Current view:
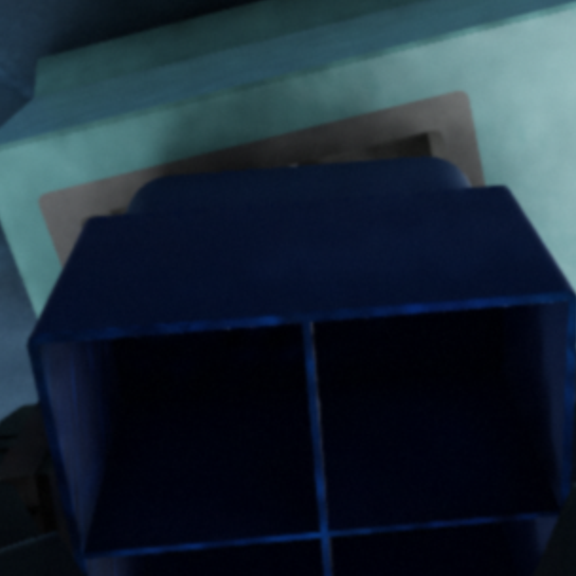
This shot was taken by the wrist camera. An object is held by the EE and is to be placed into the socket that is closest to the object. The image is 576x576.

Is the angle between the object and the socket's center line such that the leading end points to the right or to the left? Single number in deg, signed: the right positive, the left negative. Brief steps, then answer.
Leading end at (310, 321)
50 mm back along its center line: (321, 489)
If it were straight, that would be at (326, 471)
The difference has a component of 6.6 px to the left
At about 7.38 px/mm, that's 6.6 / 7.38 = 0.9 mm
Its tail end leans asin(0.9 / 50) = 1° that way, so its leading end points to the right
Answer: 1
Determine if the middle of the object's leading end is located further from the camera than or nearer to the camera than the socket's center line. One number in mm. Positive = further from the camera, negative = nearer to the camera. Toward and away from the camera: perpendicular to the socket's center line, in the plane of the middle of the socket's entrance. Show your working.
Leading end at (310, 321), socket at (305, 337)
Gap along the axis ≈ 4.3 mm
Pushed straight in, it lands at (309, 312)
Its miss has a component of 24.6 px nearer to the camera
Scale that way ≈ 4.87 px/mm
Offset = 24.6 / 4.87 = 5.1 mm
Answer: -5.1
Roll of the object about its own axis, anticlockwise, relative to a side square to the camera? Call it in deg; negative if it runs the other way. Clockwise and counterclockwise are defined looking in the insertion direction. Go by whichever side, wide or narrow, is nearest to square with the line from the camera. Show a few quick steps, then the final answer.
Across its leading end, its midline runs from (145, 335) to (473, 308)
Square to the camera, that would run from (144, 333) to (473, 310)
So it's rolled about 1° anticlockwise
Answer: 1
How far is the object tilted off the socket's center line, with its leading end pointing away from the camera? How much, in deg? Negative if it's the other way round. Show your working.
Leading end at (310, 321)
50 mm back along its center line: (321, 489)
If it were straight, that would be at (326, 471)
The difference has a component of 18.1 px further from the camera
At about 6.3 px/mm, that's 18.1 / 6.3 = 2.9 mm
Its tail end leans asin(2.9 / 50) = 3° that way, so its leading end points nearer to the camera
Answer: -3
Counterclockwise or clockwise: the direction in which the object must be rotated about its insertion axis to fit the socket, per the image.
counterclockwise
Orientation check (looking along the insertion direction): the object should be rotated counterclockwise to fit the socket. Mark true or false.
True
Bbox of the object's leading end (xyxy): [119, 151, 473, 471]
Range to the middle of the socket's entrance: 18.6 cm
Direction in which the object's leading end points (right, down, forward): [-0.07, -0.41, 0.91]
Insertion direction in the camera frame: [-0.08, -0.36, 0.93]
